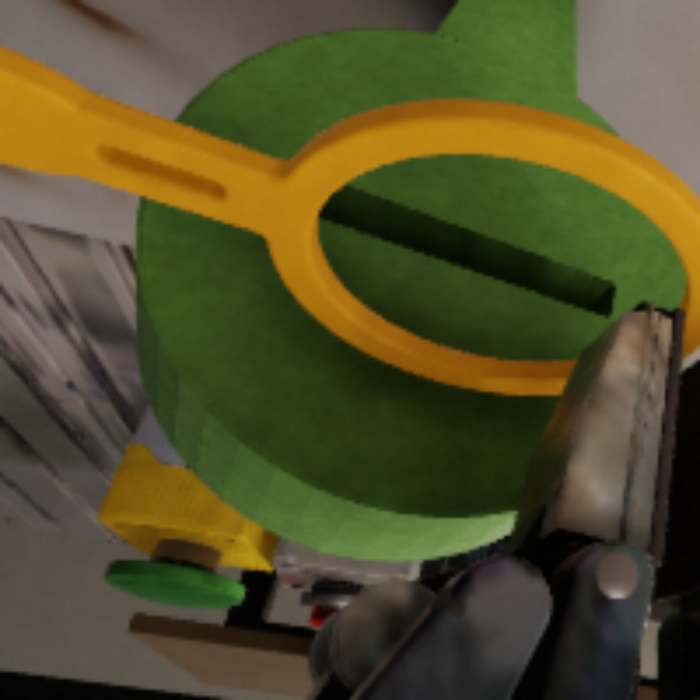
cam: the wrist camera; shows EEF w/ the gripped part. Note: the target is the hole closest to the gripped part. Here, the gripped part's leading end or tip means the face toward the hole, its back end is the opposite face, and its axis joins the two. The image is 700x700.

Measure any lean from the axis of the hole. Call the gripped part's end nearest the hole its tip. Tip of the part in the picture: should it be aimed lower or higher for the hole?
higher

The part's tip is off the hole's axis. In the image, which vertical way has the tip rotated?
Down

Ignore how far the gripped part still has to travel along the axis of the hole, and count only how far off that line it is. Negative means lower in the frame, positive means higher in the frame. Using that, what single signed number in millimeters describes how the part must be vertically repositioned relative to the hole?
+26.2 mm
